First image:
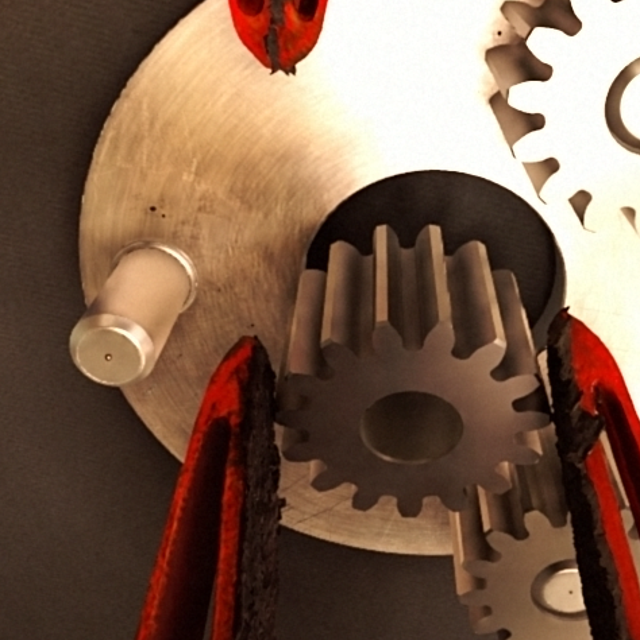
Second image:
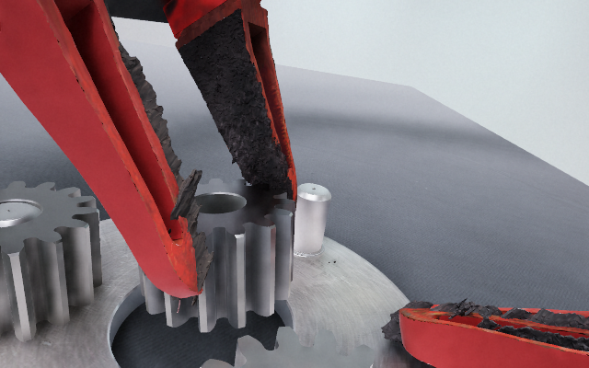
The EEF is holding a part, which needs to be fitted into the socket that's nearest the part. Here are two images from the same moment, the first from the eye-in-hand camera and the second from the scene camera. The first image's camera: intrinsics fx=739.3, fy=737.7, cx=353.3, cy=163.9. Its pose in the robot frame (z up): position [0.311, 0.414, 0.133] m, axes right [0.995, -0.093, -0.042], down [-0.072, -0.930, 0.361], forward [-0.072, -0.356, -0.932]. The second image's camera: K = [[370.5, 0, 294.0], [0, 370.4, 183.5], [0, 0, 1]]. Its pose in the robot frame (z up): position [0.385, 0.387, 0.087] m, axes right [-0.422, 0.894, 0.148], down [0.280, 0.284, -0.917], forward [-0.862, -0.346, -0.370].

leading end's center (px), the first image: [406, 319]
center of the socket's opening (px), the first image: [432, 292]
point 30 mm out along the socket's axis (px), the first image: [443, 393]
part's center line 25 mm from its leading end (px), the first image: [411, 427]
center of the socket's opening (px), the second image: [207, 317]
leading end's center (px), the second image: [220, 282]
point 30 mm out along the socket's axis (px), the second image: [214, 226]
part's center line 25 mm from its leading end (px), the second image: [217, 203]
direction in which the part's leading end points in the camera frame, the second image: [-0.03, 0.95, 0.32]
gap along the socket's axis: 9 mm
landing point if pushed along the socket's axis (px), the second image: [217, 306]
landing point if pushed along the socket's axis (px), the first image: [404, 294]
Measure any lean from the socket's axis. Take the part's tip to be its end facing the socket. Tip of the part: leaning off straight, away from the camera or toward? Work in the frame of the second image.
Toward
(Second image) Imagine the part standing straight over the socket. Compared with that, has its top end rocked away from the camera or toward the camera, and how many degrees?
Away from the camera, 4 degrees.
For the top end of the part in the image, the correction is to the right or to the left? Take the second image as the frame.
right
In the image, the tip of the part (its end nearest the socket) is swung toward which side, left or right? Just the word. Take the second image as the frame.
right
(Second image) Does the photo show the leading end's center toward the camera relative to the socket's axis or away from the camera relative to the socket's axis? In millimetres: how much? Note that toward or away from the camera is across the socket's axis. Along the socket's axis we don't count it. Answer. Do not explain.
away, 4 mm
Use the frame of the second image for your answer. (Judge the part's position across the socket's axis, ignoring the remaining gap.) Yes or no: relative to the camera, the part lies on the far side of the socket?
Yes
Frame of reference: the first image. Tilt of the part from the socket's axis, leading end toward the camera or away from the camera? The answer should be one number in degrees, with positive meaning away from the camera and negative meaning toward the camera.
-7
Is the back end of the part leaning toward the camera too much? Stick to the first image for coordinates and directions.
No
